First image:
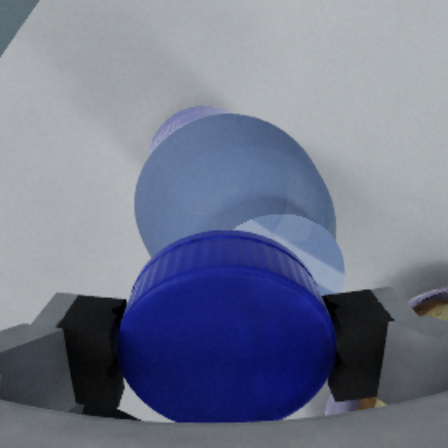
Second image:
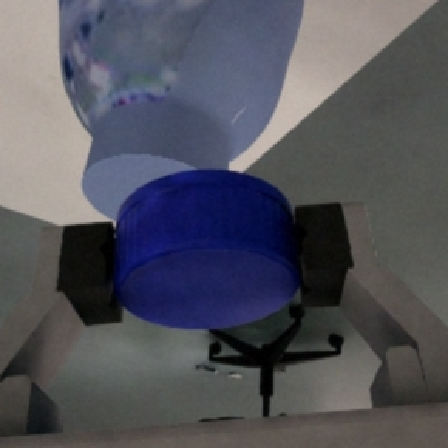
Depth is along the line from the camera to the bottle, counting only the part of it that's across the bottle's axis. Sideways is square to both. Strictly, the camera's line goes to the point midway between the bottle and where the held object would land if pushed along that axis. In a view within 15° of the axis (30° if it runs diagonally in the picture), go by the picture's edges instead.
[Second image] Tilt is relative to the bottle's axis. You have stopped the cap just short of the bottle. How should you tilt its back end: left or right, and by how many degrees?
Left, 7°

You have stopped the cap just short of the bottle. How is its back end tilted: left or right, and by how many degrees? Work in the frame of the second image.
Right, 7°

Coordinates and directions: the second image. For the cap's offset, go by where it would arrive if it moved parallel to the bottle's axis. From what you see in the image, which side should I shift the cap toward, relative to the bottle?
The left

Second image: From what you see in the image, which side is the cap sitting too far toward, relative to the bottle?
The right

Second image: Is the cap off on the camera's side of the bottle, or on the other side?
the camera's side

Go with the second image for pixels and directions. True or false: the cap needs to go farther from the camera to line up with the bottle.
True

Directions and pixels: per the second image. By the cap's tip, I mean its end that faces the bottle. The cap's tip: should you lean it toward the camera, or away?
toward

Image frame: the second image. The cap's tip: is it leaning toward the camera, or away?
away
